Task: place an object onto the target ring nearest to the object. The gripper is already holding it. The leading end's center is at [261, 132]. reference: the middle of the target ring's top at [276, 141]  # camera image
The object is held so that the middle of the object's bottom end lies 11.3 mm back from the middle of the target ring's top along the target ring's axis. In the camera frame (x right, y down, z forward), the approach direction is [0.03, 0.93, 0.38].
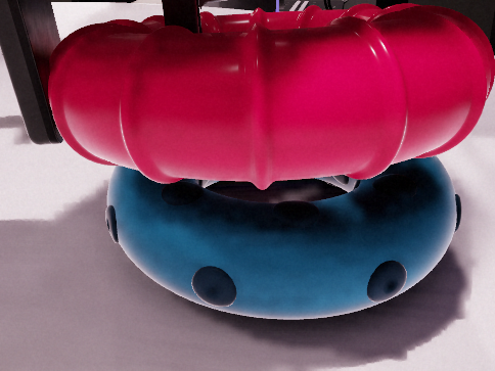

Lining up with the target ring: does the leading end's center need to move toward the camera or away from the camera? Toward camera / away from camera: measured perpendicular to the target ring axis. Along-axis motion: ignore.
Away
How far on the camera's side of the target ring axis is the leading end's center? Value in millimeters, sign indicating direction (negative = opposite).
20.1
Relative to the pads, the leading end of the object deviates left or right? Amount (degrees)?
2.2° left
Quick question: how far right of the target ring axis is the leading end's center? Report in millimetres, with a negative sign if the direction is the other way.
-3.7
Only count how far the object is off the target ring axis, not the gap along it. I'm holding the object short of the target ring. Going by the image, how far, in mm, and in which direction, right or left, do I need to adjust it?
3.7 mm, right
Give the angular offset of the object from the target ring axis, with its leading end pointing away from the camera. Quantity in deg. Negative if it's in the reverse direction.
-7.7
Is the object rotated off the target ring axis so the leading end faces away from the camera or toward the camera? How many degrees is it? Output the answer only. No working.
7.7° toward
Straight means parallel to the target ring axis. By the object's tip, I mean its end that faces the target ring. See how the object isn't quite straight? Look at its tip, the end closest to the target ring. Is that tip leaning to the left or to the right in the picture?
Right
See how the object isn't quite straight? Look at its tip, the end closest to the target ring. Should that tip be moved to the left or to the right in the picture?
Left
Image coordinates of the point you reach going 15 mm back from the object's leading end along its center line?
[259, 68]
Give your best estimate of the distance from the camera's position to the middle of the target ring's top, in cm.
14.7 cm
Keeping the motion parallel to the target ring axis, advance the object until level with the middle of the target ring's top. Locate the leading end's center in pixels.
[261, 175]
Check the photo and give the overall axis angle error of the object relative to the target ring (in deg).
8.0
